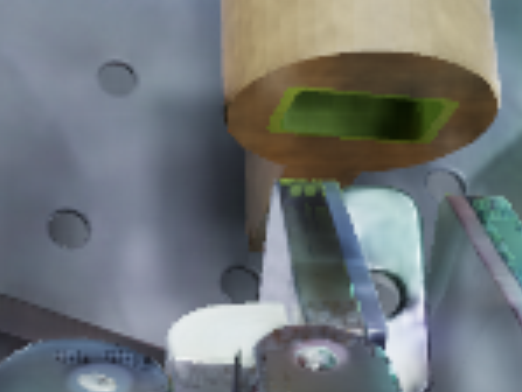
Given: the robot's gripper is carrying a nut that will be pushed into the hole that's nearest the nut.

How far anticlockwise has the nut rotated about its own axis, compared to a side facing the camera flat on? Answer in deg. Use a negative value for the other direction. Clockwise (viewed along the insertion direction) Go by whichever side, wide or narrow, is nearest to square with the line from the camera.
-5
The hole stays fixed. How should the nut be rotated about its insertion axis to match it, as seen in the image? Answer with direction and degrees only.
clockwise 14 degrees
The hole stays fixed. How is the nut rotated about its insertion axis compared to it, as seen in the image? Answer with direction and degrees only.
counterclockwise 14 degrees
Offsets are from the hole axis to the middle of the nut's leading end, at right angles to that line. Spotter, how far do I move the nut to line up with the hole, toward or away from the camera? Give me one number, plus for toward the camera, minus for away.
+2.3 mm
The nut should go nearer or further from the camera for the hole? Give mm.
Nearer, 2.3 mm.
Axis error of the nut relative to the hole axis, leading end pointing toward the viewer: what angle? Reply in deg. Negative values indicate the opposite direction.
6
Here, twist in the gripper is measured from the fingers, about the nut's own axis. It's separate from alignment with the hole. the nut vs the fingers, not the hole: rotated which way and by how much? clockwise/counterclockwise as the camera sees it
counterclockwise, 7°
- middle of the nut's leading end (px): (365, 191)
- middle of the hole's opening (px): (360, 116)
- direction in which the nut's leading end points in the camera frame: [0.00, -0.93, 0.37]
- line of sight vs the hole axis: 63°
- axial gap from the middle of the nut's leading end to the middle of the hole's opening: 0.85 cm
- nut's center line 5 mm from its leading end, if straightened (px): (367, 231)
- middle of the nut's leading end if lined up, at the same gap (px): (364, 182)
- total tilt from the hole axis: 6°
